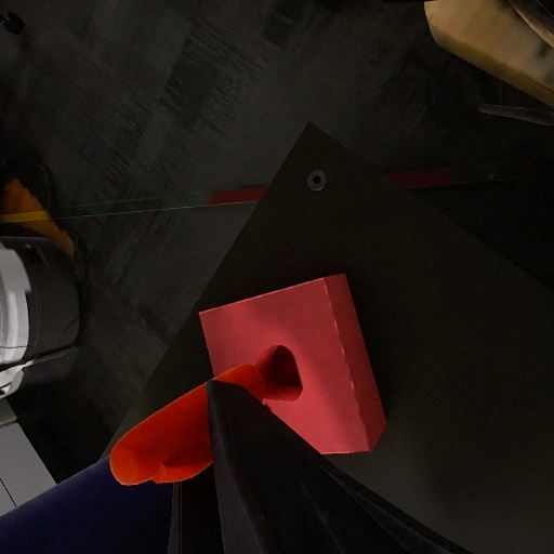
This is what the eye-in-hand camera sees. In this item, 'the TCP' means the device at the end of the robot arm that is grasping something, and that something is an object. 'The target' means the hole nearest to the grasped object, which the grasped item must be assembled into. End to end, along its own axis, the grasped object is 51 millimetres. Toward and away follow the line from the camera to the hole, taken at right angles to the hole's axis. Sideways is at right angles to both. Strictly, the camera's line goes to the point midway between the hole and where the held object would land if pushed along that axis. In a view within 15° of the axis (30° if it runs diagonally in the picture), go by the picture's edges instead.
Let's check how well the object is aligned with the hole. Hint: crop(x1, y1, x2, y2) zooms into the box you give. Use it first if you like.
crop(120, 280, 390, 550)
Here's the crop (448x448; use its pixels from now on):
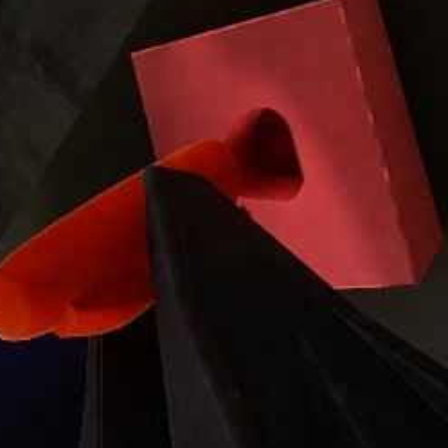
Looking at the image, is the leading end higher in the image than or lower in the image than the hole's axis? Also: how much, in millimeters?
Lower, 0.1 mm
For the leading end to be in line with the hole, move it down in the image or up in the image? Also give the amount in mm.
Up, 0.1 mm
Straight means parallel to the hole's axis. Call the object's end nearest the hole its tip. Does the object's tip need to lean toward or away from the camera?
It needs to lean away from the camera.
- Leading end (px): (209, 188)
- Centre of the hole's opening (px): (259, 156)
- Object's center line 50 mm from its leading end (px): (8, 310)
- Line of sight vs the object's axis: 43°
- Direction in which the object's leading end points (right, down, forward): [0.53, -0.11, 0.84]
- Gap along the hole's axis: 22.5 mm
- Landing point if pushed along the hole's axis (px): (259, 157)
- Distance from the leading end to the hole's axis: 0.1 mm
